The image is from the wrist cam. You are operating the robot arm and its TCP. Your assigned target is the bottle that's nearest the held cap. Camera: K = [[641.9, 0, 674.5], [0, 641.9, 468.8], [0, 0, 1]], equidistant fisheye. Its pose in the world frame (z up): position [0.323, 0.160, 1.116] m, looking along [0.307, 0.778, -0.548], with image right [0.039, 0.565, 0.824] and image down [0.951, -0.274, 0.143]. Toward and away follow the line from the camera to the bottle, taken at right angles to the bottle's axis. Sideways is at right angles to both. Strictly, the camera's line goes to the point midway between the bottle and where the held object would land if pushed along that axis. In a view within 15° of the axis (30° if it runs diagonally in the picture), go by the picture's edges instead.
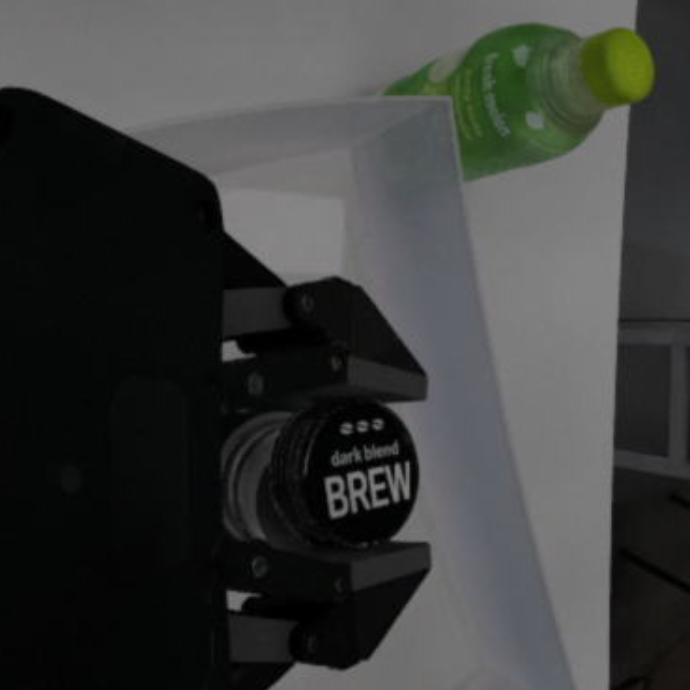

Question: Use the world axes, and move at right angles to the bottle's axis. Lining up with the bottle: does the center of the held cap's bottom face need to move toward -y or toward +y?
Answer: -y

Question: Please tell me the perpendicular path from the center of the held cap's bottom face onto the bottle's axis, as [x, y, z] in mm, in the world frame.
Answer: [7.3, -3.6, 0.0]

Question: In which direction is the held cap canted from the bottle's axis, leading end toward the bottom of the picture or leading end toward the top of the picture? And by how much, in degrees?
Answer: 11° down

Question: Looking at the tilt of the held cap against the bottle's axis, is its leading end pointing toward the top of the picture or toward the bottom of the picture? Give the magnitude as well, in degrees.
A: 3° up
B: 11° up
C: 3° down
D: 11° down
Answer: D

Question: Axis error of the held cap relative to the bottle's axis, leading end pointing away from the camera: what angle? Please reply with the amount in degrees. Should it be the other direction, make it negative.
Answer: -3

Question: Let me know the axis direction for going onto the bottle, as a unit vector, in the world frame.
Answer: [0.00, 0.00, -1.00]

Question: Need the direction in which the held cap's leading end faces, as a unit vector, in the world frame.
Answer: [0.13, -0.15, -0.98]
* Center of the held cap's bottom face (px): (328, 474)
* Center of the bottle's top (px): (311, 499)
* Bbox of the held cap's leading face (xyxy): [265, 401, 383, 546]
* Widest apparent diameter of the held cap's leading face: 145 px
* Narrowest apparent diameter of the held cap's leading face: 117 px
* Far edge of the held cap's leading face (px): (381, 497)
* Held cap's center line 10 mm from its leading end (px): (348, 473)
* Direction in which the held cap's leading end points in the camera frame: [-0.89, 0.02, 0.46]
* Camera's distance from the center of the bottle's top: 18.3 cm
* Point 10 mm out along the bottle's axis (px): (326, 506)
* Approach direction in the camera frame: [-0.82, -0.14, 0.55]
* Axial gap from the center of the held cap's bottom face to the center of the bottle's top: 7 mm
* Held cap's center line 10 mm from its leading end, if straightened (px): (344, 480)
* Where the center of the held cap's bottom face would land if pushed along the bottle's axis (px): (317, 470)
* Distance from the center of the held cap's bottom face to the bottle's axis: 8 mm
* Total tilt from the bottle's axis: 11°
